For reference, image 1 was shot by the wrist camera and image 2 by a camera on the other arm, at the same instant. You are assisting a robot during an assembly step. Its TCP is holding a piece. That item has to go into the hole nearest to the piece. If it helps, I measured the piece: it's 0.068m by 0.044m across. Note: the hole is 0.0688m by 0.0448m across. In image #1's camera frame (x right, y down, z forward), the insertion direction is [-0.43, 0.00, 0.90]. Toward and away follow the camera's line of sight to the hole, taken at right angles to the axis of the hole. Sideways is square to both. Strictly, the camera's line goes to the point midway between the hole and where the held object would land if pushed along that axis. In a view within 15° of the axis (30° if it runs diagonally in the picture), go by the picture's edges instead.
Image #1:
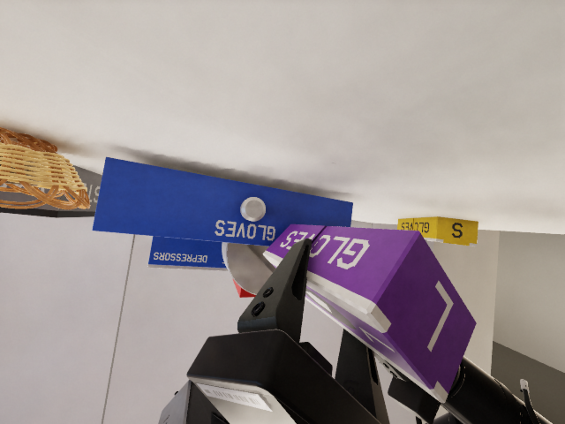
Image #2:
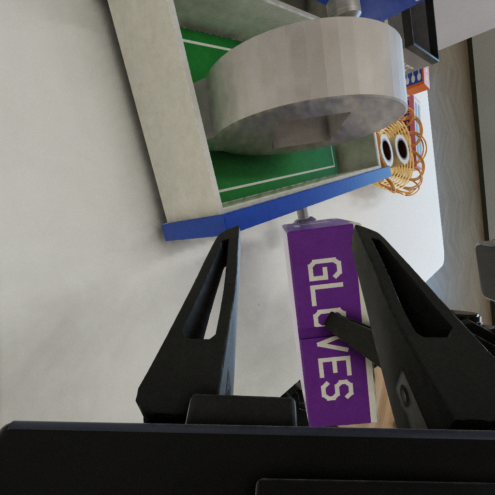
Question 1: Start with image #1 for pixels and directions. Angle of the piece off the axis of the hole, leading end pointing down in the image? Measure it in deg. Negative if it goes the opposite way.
1.1
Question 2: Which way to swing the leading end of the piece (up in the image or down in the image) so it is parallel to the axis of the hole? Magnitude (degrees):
Up, 1.1°
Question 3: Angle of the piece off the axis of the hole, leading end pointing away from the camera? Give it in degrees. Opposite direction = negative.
2.9
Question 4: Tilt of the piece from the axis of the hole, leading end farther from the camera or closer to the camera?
Farther
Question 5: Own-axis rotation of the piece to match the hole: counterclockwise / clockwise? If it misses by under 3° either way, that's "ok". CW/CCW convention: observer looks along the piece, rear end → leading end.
ok
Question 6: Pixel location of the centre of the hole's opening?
(273, 249)
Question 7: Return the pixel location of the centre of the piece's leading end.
(297, 260)
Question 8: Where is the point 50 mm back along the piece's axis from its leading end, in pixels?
(325, 272)
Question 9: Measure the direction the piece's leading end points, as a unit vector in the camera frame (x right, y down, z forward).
[-0.40, 0.04, 0.92]
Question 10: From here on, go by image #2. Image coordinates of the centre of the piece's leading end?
(315, 223)
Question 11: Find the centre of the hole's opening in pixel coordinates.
(305, 133)
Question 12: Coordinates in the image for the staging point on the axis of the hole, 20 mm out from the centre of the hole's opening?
(308, 162)
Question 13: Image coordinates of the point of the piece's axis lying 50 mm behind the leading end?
(322, 293)
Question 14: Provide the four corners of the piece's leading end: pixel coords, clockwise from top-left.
(281, 224), (337, 217), (361, 222), (286, 231)
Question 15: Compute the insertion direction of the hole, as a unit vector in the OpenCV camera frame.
[-0.12, -0.99, -0.07]
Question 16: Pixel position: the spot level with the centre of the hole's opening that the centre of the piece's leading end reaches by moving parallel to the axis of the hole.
(305, 132)
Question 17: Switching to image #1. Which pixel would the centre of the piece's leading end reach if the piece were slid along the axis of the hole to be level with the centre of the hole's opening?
(274, 249)
